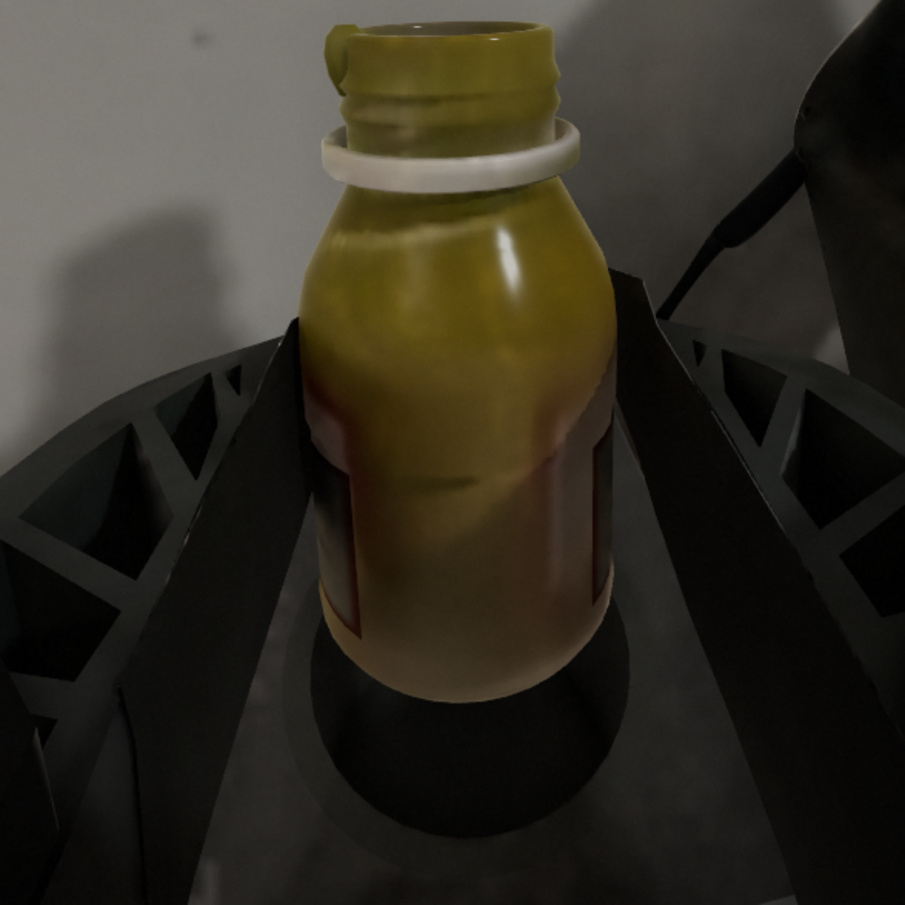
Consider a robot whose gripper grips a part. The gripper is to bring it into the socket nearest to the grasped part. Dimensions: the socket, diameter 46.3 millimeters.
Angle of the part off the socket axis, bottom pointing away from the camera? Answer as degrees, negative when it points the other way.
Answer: -12.9
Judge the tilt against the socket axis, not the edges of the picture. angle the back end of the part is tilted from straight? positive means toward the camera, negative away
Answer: -12.9°
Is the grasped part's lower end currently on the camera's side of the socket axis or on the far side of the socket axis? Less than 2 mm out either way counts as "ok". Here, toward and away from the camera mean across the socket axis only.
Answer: Far side
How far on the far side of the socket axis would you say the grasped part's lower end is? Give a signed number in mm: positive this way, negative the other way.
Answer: 2.9
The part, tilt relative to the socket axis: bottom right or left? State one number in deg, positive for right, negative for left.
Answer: 1.4
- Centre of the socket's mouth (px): x=471, y=644
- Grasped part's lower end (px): x=468, y=585
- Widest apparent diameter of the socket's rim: 329 px
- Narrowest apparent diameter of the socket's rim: 316 px
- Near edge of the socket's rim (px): x=472, y=838
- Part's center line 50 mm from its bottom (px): x=456, y=262
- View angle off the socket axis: 31.6°
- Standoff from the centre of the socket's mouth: 9.2 mm
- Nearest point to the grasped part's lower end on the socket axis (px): x=470, y=604
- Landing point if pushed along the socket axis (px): x=468, y=625
